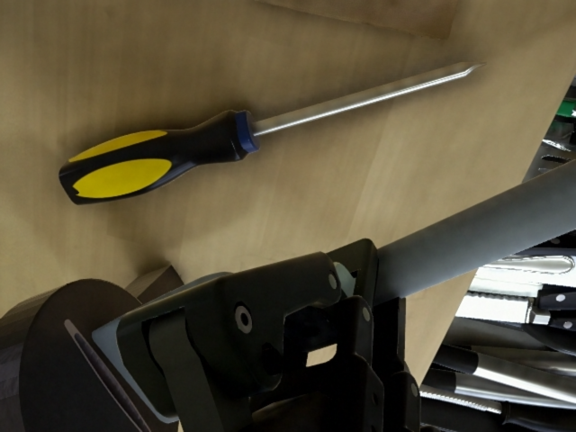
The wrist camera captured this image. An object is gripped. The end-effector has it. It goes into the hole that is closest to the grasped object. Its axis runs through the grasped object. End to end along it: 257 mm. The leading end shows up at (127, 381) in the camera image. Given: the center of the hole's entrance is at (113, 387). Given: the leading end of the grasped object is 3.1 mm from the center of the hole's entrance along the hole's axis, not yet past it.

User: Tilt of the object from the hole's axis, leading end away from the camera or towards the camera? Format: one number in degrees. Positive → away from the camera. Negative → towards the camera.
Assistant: +1
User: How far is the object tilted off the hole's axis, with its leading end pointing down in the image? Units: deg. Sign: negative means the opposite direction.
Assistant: +5
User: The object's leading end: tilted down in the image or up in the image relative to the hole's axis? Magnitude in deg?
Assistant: 5 degrees down
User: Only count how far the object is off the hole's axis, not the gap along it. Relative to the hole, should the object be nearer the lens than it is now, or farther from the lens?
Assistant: Nearer
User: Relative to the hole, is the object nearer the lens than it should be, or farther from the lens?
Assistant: Farther
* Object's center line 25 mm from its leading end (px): (173, 361)
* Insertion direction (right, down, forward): [-0.89, 0.32, 0.33]
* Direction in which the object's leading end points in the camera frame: [-0.85, 0.41, 0.33]
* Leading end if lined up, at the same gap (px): (119, 385)
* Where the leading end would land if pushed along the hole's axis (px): (121, 383)
